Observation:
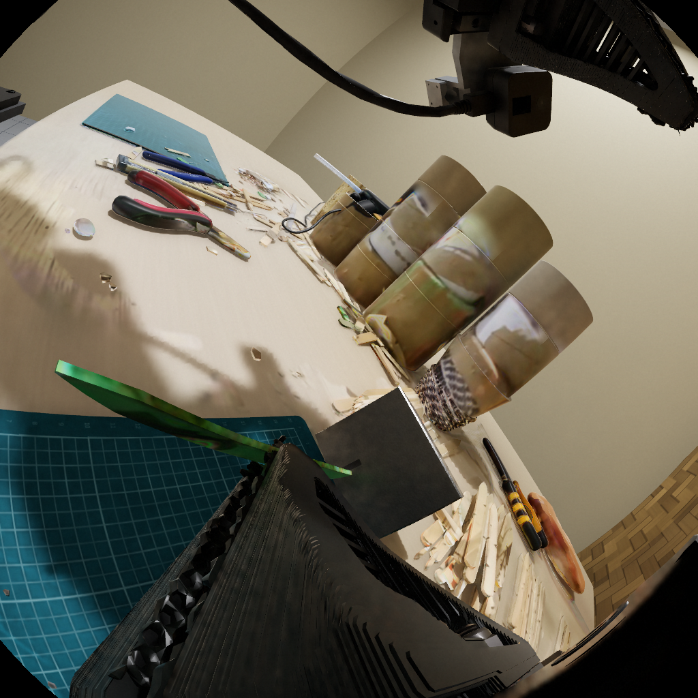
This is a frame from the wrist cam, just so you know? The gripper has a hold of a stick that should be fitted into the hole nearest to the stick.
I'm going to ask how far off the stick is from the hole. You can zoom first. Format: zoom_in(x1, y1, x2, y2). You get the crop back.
zoom_in(290, 440, 390, 540)
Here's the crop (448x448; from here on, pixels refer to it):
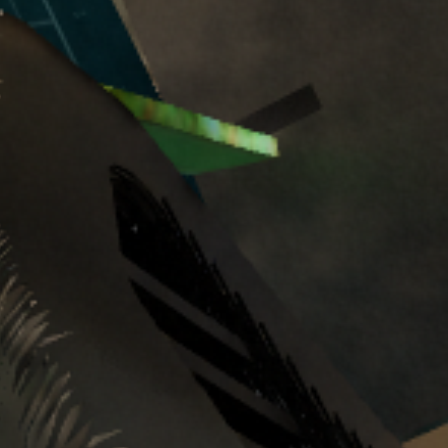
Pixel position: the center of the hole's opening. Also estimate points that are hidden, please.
(270, 119)
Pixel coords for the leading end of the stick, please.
(234, 157)
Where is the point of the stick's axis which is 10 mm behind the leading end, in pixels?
(191, 147)
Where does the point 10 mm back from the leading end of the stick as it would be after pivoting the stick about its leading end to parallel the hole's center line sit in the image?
(190, 149)
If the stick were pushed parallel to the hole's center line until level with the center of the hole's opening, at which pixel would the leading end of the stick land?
(246, 160)
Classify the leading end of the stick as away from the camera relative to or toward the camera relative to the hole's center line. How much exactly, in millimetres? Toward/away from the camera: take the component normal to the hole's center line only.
1.4 mm away
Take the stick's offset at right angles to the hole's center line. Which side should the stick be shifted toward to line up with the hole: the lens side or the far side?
the lens side
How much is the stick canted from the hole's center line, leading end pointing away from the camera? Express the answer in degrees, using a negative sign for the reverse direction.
0
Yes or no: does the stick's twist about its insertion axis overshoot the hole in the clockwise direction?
Yes
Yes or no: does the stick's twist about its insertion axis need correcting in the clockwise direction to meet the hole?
No
